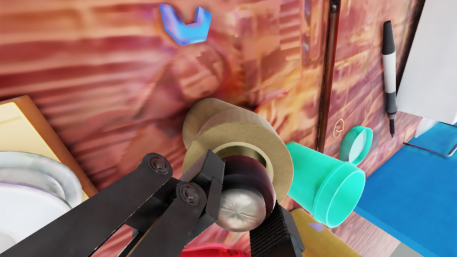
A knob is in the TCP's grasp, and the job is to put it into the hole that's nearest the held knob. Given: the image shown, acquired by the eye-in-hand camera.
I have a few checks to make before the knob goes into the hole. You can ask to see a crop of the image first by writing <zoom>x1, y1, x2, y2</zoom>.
<zoom>180, 90, 320, 230</zoom>
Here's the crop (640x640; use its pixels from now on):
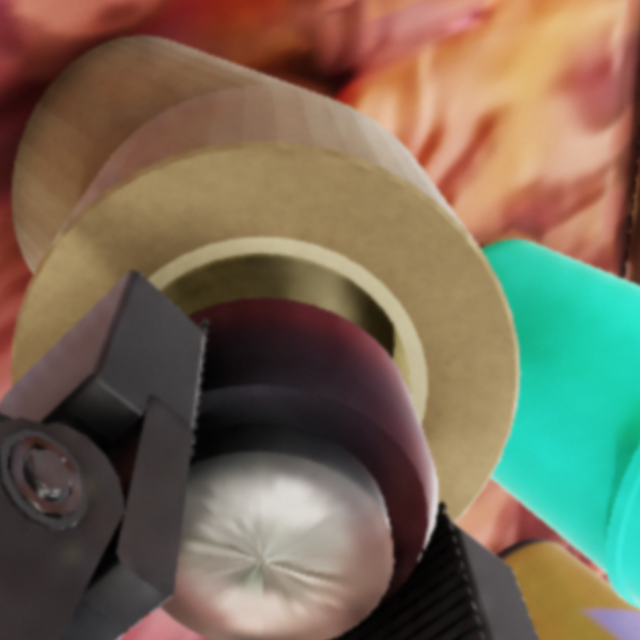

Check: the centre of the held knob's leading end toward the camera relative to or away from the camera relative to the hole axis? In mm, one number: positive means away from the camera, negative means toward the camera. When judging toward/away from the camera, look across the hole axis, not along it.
0.1

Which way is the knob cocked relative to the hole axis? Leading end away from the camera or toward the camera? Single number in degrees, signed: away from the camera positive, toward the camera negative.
-6

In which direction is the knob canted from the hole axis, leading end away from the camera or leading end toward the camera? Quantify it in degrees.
toward, 6 degrees

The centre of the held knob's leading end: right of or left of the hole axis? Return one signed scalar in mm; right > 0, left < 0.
0.4

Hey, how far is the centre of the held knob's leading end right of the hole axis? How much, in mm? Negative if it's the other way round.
0.4

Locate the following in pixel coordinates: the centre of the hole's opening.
[262, 391]

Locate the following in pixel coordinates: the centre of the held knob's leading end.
[266, 423]

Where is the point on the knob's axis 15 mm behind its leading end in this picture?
[262, 542]

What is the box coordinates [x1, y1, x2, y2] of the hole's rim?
[117, 253, 410, 516]

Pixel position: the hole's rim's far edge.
[264, 516]

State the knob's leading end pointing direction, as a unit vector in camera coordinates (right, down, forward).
[0.07, -0.37, 0.92]

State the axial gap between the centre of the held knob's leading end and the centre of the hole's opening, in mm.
6.0 mm

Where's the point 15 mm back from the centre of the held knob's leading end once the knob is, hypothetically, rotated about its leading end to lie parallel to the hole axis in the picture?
[268, 527]

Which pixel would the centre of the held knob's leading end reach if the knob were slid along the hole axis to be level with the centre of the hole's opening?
[265, 391]

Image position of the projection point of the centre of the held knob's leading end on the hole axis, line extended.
[262, 423]
